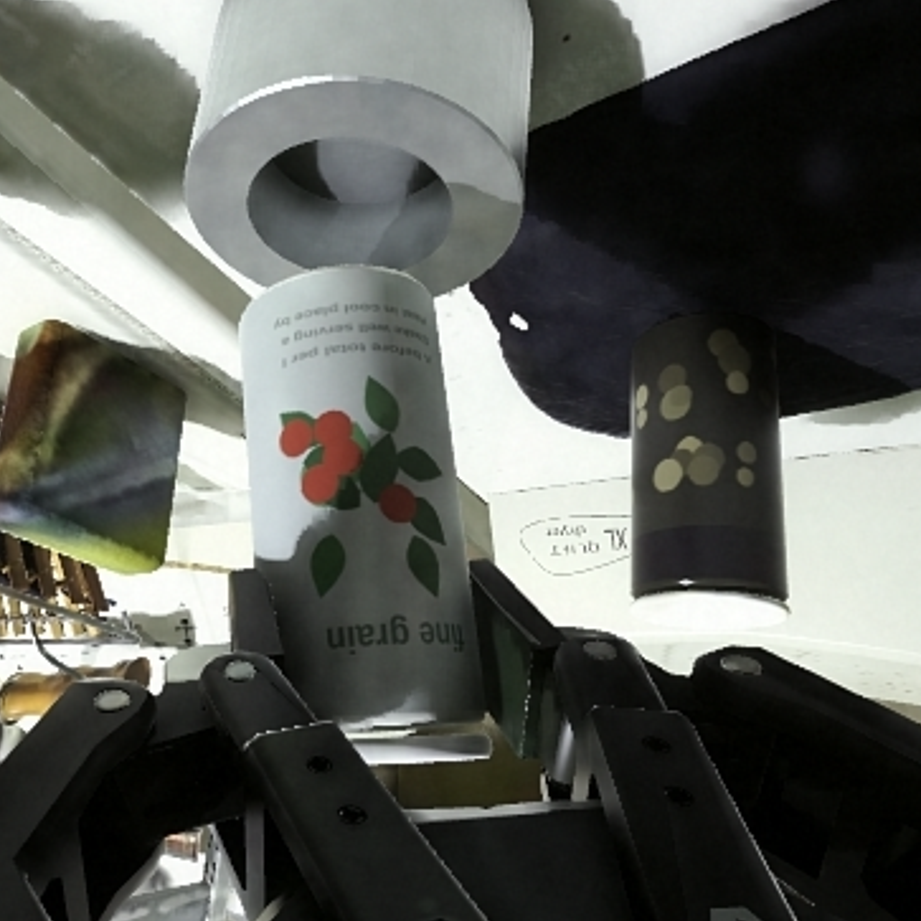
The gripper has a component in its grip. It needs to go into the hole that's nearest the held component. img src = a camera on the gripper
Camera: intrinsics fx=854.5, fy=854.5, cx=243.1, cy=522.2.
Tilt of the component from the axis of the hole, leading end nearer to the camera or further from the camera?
nearer

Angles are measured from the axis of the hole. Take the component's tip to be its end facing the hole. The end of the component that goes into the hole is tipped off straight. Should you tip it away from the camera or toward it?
away

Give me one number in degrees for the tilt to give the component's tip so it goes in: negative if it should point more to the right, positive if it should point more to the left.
-11°

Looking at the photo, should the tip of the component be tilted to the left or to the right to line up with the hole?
To the right.

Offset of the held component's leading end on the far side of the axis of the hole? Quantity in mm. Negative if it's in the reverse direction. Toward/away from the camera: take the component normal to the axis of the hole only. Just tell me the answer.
0.4

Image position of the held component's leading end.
[335, 313]

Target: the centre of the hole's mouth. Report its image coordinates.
[348, 215]

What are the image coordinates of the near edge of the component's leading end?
[344, 260]

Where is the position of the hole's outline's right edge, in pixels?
[451, 226]

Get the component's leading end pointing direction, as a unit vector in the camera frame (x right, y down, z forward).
[-0.04, -0.97, 0.25]

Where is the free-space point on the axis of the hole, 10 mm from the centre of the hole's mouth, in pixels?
[342, 252]

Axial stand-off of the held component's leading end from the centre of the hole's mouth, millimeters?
25.1 mm

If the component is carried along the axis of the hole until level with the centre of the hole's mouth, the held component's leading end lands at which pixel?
[348, 216]

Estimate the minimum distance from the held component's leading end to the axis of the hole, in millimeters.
0.5
